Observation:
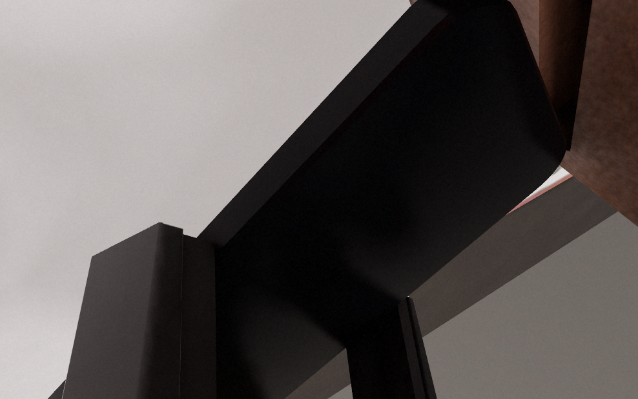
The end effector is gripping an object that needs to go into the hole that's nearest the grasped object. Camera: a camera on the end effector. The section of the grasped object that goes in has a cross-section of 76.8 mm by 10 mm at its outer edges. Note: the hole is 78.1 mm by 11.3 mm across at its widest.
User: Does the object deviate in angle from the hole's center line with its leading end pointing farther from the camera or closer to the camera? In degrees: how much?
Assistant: closer, 9.2 deg

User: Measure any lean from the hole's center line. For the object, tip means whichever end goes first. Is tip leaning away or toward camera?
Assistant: toward

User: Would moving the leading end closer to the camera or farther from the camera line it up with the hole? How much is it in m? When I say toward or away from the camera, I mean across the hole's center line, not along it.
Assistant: closer, 0.0020 m

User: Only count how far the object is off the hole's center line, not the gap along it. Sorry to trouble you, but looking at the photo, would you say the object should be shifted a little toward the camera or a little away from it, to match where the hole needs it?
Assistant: toward

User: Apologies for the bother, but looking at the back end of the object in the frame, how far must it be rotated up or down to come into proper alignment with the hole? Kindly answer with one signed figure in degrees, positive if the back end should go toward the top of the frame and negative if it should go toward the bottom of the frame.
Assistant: +2.0°

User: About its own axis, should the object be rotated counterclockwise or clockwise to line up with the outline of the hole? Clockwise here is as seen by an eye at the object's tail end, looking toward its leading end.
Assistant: clockwise

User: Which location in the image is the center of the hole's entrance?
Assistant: (559, 57)

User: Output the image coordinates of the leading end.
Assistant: (534, 80)

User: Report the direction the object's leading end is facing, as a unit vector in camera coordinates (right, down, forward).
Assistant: [0.69, -0.67, -0.28]

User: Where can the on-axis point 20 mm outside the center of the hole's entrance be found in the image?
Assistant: (485, 121)

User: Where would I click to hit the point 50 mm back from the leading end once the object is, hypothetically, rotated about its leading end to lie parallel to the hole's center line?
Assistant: (361, 229)

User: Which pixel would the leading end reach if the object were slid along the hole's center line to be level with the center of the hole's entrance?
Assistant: (557, 61)
